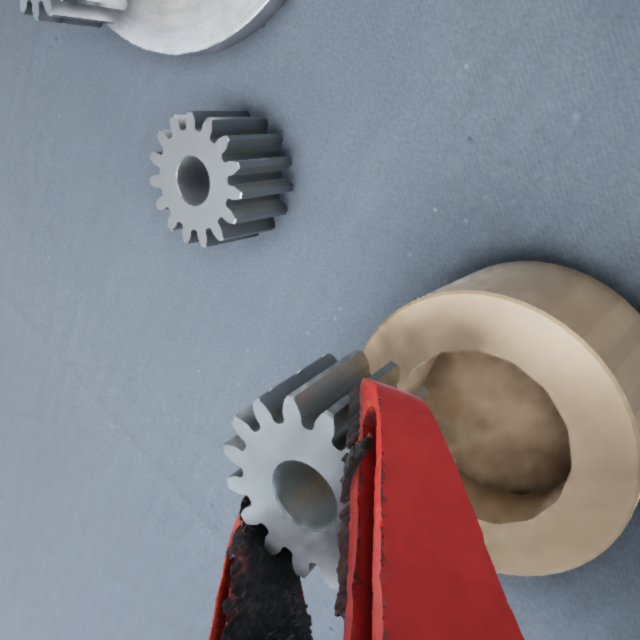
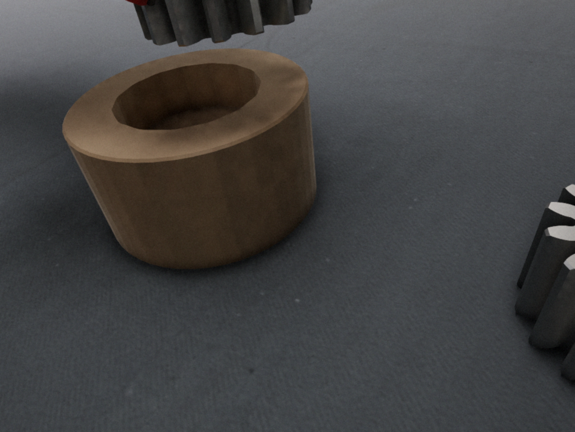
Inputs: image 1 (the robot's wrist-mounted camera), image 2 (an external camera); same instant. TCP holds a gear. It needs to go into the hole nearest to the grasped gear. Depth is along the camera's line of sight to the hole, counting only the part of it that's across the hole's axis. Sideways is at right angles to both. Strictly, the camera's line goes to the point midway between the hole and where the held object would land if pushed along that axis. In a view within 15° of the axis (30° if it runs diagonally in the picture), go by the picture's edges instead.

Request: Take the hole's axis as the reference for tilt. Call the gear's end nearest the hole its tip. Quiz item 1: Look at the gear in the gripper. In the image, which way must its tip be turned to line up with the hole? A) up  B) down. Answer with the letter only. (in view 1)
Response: B

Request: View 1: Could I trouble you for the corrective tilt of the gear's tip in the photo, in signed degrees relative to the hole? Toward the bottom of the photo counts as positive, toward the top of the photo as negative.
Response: +4°

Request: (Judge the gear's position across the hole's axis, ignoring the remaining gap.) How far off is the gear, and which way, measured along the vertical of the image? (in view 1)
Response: 15.3 mm toward the top

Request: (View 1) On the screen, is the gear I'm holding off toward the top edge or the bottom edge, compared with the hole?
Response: top

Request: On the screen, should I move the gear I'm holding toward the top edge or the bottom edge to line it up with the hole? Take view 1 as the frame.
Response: bottom

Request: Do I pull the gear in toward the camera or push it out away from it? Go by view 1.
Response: Pull it in toward the camera, 8.6 mm.

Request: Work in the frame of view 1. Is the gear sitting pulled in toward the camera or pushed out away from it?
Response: Pushed out away from the camera, 8.6 mm.

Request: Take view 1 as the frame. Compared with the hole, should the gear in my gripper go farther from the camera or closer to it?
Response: It should go closer to the camera.
